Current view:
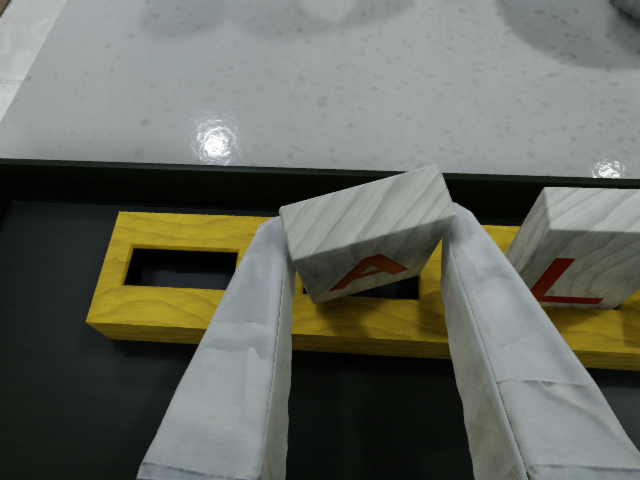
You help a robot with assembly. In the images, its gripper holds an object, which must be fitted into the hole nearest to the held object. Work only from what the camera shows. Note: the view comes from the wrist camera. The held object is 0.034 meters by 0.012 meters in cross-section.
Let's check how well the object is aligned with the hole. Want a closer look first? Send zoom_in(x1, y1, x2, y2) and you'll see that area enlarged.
zoom_in(230, 0, 560, 330)
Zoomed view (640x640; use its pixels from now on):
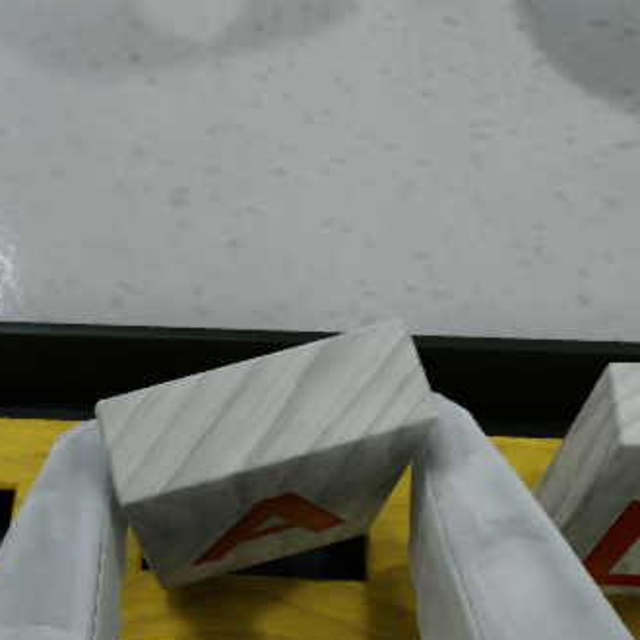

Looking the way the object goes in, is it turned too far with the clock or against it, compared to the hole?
Against it

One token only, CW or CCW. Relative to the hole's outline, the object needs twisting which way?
CW

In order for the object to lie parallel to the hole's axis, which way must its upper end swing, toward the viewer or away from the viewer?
Away

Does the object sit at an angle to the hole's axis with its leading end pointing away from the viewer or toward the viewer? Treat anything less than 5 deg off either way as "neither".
Away

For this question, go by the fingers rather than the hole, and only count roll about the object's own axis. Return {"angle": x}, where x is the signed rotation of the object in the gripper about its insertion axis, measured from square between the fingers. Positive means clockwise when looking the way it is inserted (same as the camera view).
{"angle": -15}

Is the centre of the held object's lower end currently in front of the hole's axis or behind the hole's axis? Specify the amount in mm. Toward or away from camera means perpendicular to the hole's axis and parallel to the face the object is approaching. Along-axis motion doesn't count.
In front, 0.4 mm

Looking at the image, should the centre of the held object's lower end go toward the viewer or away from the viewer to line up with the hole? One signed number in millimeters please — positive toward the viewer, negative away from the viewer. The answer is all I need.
-0.4

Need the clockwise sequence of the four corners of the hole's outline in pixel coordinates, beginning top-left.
x=146, y=489, x=367, y=499, x=368, y=582, x=138, y=570

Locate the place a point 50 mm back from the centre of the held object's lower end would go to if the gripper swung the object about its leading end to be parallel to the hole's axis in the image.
x=260, y=341

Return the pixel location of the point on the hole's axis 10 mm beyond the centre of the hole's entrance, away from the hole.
x=255, y=507

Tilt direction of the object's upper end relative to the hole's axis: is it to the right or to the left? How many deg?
Right, 1 deg

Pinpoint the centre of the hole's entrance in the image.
x=254, y=534

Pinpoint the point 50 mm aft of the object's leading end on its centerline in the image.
x=263, y=427

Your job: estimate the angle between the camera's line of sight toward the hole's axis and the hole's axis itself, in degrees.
24 deg

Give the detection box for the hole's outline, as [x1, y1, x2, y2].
[138, 489, 368, 582]

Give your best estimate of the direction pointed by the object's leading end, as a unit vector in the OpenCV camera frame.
[0.06, 0.27, 0.96]

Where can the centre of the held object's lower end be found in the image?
x=254, y=526

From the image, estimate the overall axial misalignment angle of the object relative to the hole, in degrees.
12 deg
